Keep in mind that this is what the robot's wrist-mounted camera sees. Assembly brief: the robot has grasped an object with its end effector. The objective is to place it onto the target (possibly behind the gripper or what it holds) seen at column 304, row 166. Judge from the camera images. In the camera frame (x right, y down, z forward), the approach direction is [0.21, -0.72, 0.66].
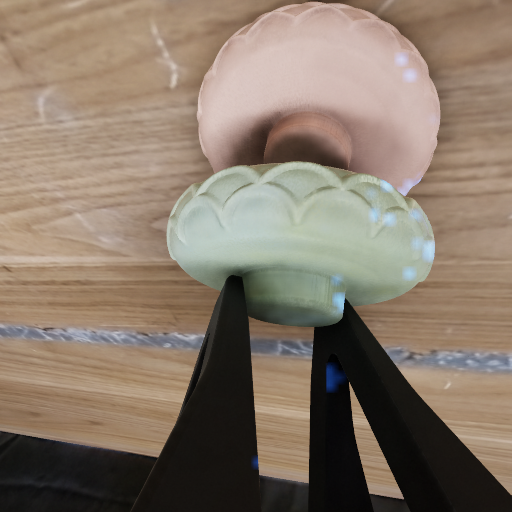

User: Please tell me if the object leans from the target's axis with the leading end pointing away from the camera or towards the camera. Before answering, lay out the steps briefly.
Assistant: If it were straight, the object would be seen about 43° from end-on
It's seen about 65° from end-on
Its tail end leans 65 - 43 = 22° away from the camera, so its leading end points towards the camera
Final answer: towards
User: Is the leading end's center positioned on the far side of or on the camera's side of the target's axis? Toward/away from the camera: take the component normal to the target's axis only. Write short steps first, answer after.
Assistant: Leading end at (298, 221), target at (304, 166)
Gap along the axis ≈ 21.5 mm
Pushed straight on, it lands at (308, 173)
Its miss has a component of 6.0 px away from the camera
Scale that way ≈ 2.74 px/mm
Offset = 6.0 / 2.74 = 2.2 mm
Final answer: far side
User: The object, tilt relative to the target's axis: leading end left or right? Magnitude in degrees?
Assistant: 7 degrees left
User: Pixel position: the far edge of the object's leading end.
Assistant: (284, 259)
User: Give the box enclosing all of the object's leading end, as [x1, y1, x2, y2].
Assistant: [184, 156, 421, 261]
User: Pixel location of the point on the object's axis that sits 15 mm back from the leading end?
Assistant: (293, 273)
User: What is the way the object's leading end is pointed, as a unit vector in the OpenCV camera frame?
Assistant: [0.11, -0.93, 0.34]
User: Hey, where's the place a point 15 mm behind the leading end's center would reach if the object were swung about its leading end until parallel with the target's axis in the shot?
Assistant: (289, 261)
